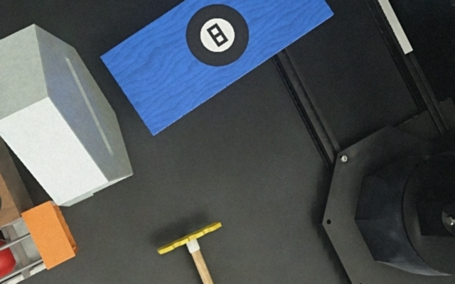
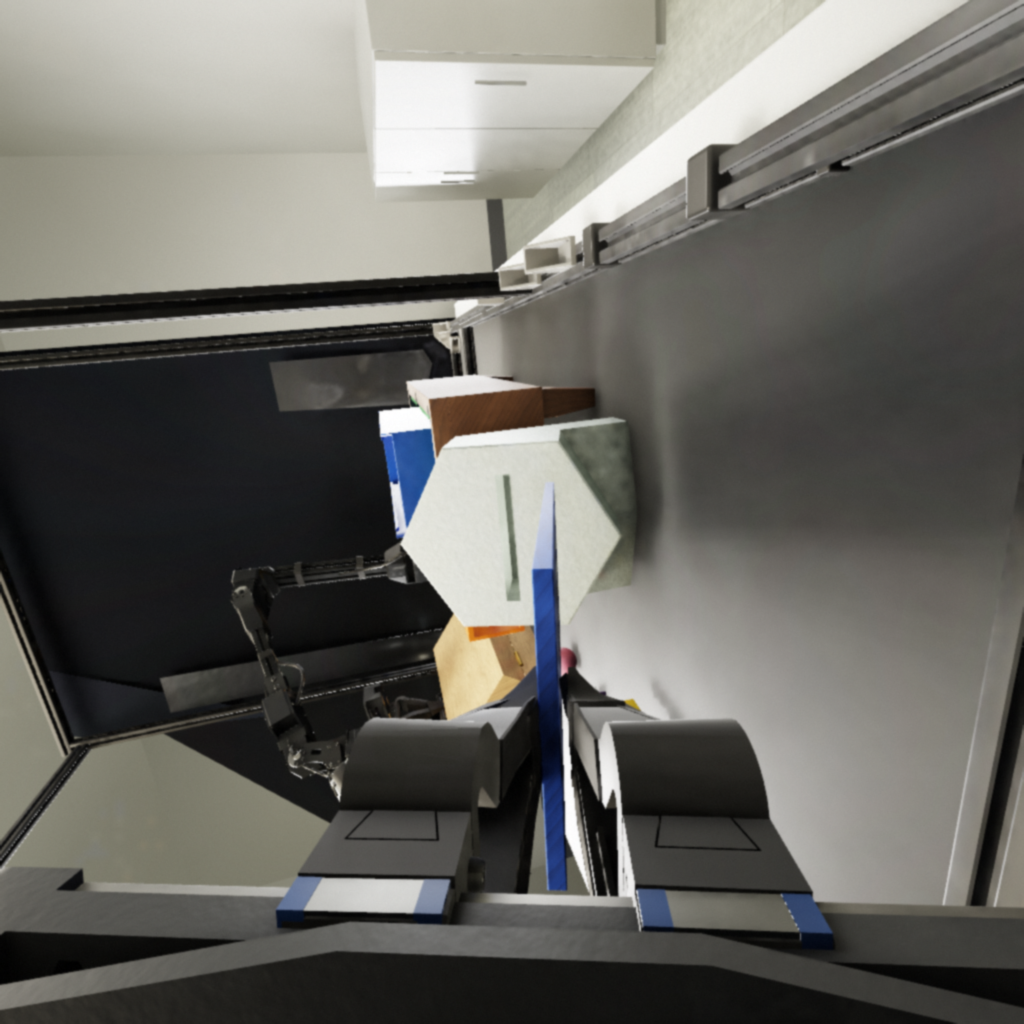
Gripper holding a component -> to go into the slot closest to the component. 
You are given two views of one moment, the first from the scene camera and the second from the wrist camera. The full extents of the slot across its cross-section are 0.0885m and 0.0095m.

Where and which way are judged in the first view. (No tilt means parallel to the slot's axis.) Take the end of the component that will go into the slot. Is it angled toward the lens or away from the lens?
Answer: Toward the lens

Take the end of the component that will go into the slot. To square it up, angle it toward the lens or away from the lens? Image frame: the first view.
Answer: Away from the lens

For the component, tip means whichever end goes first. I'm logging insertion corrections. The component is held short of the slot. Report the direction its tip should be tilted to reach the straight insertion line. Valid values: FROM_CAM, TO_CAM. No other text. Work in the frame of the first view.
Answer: FROM_CAM

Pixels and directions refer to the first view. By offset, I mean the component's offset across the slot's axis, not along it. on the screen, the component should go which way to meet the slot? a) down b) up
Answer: b

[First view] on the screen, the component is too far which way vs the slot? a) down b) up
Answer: a

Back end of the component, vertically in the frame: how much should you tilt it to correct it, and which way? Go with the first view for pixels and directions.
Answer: 8.1°, down

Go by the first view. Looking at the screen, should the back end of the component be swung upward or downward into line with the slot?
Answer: downward

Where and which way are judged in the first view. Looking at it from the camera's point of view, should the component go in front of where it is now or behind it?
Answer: front
